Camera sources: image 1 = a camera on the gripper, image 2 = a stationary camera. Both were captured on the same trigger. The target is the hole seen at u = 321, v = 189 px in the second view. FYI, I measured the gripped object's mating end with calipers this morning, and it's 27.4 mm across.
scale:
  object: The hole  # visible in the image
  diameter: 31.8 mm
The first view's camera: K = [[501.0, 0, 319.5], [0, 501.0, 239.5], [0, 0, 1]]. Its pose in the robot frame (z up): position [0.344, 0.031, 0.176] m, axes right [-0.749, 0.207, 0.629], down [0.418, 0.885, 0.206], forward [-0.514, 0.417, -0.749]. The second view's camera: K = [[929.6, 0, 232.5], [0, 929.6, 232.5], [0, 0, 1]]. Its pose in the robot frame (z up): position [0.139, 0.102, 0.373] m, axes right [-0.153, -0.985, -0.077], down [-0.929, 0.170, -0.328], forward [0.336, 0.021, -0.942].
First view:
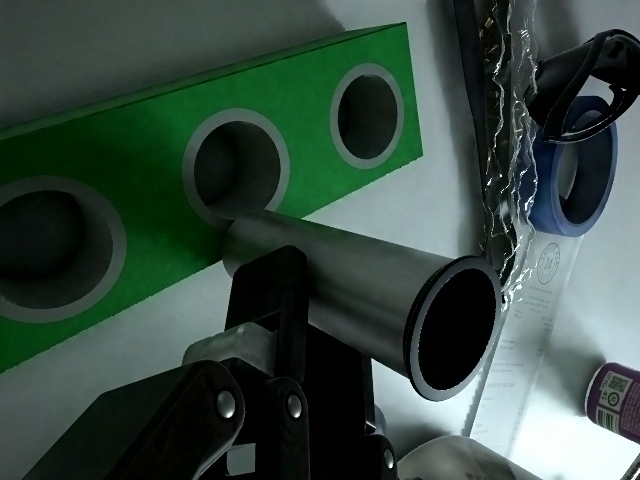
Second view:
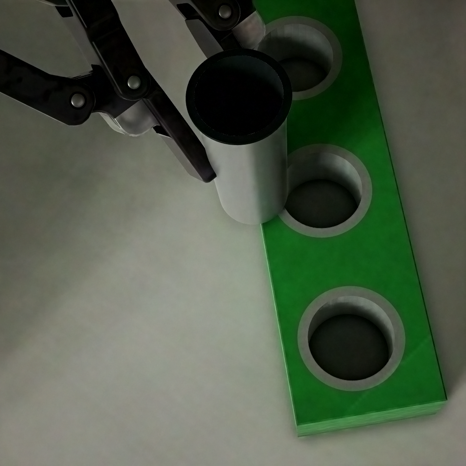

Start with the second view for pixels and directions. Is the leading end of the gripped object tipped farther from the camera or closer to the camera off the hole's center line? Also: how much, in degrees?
0°

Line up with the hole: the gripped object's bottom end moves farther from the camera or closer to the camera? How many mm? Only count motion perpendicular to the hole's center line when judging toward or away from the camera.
0.2 mm farther

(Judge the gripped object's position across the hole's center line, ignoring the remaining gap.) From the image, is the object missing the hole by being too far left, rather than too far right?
Yes

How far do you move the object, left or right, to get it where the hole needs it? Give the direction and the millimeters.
26.3 mm right

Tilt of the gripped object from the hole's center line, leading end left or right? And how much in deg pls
0°
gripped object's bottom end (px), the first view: (256, 247)
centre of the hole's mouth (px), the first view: (239, 171)
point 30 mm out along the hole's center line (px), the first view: (295, 182)
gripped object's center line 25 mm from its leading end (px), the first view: (300, 265)
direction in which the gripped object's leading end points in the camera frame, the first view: [-0.63, -0.20, 0.75]
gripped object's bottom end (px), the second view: (253, 192)
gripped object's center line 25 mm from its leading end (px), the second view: (249, 167)
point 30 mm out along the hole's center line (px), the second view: (322, 158)
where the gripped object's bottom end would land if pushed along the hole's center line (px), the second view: (253, 194)
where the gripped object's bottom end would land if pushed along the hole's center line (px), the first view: (253, 246)

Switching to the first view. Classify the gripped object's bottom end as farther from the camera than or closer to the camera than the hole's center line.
farther

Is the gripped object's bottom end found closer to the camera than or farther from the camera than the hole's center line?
farther
